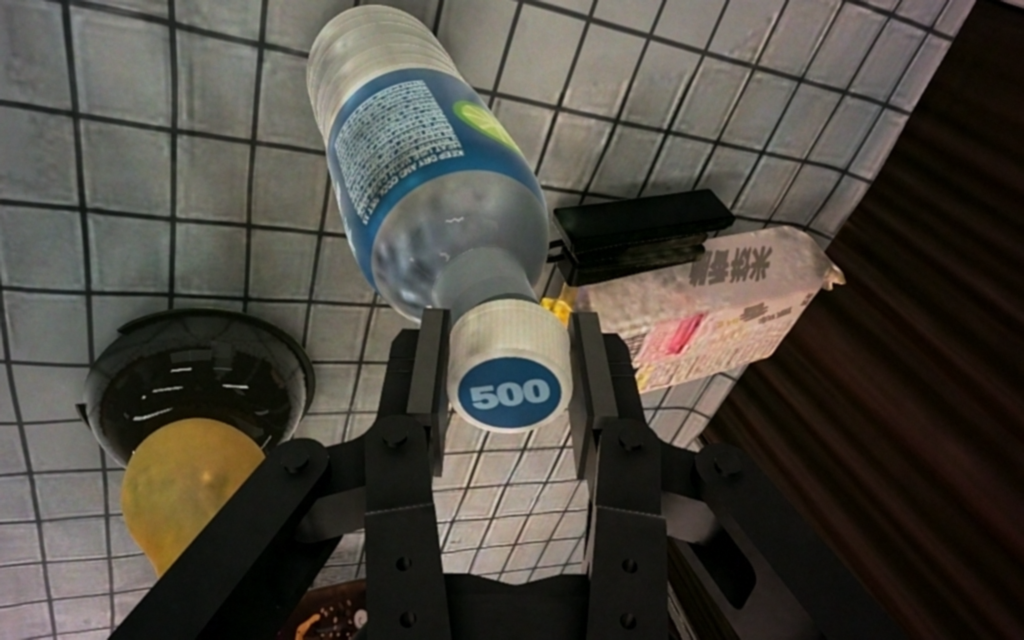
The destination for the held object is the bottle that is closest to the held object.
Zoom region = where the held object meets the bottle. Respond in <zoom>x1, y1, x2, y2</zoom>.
<zoom>400, 210, 600, 410</zoom>
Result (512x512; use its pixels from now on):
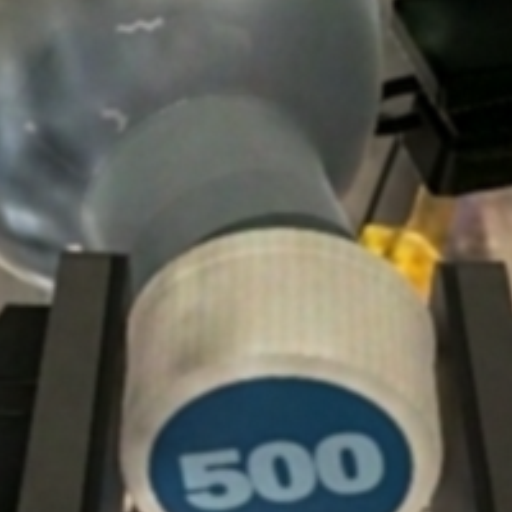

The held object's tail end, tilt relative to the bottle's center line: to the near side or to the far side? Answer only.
Near side

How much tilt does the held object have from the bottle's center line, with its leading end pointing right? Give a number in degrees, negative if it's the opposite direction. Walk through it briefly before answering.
Leading end at (280, 348)
10 mm back along its center line: (280, 418)
If it were straight, that would be at (313, 415)
The difference has a component of 30.5 px left
At about 10.36 px/mm, that's 30.5 / 10.36 = 2.9 mm
Its tail end leans asin(2.9 / 10) = 17° that way, so its leading end points right
Final answer: 17
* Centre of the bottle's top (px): (258, 309)
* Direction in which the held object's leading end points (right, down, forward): [-0.01, -0.65, 0.76]
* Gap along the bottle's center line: 6.3 mm
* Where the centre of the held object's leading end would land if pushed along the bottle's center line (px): (260, 308)
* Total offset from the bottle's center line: 0.3 mm
